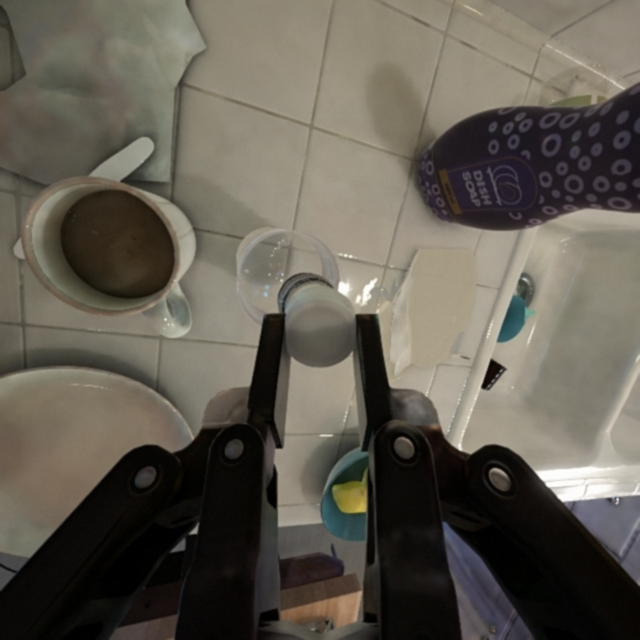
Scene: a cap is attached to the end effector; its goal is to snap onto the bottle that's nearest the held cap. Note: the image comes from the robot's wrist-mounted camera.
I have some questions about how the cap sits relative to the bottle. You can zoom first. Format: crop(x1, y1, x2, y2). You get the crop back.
crop(240, 230, 380, 370)
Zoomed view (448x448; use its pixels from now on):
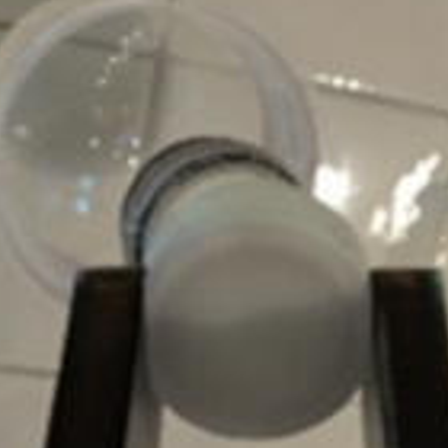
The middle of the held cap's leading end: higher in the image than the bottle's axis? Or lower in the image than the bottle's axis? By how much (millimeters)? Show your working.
Leading end at [255, 288], bottle at [236, 255]
Gap along the axis ≈ 19.6 mm
Pushed straight on, it lands at [216, 244]
Its miss has a component of 12.9 px toward the top of the picture
Scale that way ≈ 7.31 px/mm
Offset = 12.9 / 7.31 = 1.8 mm
Final answer: higher, 1.8 mm
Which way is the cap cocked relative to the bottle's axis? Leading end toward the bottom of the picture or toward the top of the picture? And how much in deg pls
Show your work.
Leading end at [255, 288]
10 mm back along its center line: [255, 326]
If it were straight, that would be at [280, 317]
The difference has a component of 8.1 px toward the bottom of the picture
At about 9.1 px/mm, that's 8.1 / 9.1 = 0.9 mm
Its rear end leans asin(0.9 / 10) = 5° that way, so its leading end points toward the top of the picture
Final answer: up, 5 degrees
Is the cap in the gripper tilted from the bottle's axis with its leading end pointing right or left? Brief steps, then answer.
Leading end at [255, 288]
10 mm back along its center line: [255, 326]
If it were straight, that would be at [280, 317]
The difference has a component of 23.8 px left
At about 9.35 px/mm, that's 23.8 / 9.35 = 2.5 mm
Its rear end leans asin(2.5 / 10) = 14° that way, so its leading end points right
Final answer: right
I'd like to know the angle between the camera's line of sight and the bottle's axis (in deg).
21 degrees
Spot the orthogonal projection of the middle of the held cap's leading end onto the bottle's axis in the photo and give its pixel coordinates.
[277, 301]
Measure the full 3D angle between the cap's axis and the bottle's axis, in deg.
16 degrees
